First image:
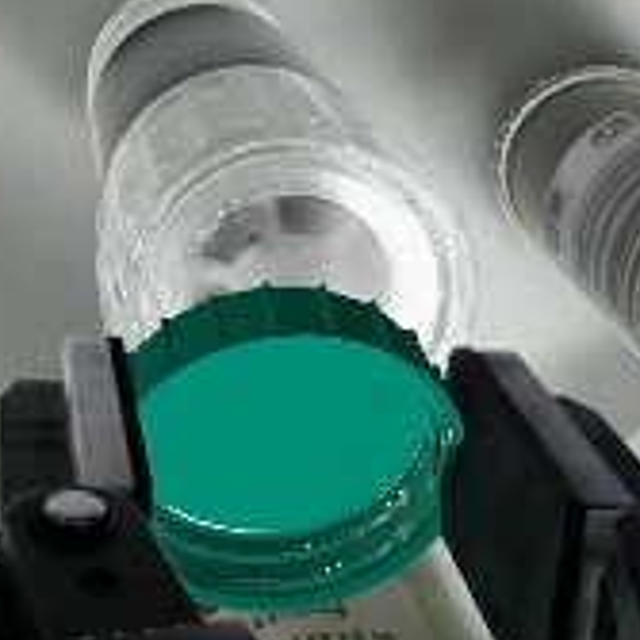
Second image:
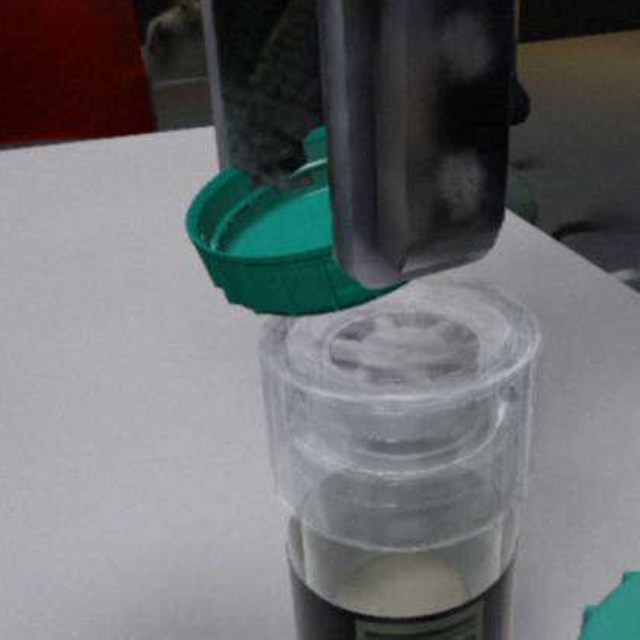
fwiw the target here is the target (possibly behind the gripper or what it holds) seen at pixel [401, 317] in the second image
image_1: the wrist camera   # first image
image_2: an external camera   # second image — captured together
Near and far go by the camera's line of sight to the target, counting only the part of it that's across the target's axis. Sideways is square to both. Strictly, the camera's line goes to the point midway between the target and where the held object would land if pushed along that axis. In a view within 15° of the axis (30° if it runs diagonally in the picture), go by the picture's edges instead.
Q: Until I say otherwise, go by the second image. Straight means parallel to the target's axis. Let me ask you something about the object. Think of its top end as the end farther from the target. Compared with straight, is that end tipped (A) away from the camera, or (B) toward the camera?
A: B
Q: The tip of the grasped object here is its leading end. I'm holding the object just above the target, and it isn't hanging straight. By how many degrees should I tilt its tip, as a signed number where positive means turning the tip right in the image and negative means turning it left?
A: -13°
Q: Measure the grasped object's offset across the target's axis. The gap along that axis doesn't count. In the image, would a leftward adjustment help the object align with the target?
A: No
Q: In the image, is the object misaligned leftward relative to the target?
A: Yes
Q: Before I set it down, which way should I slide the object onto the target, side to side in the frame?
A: Right
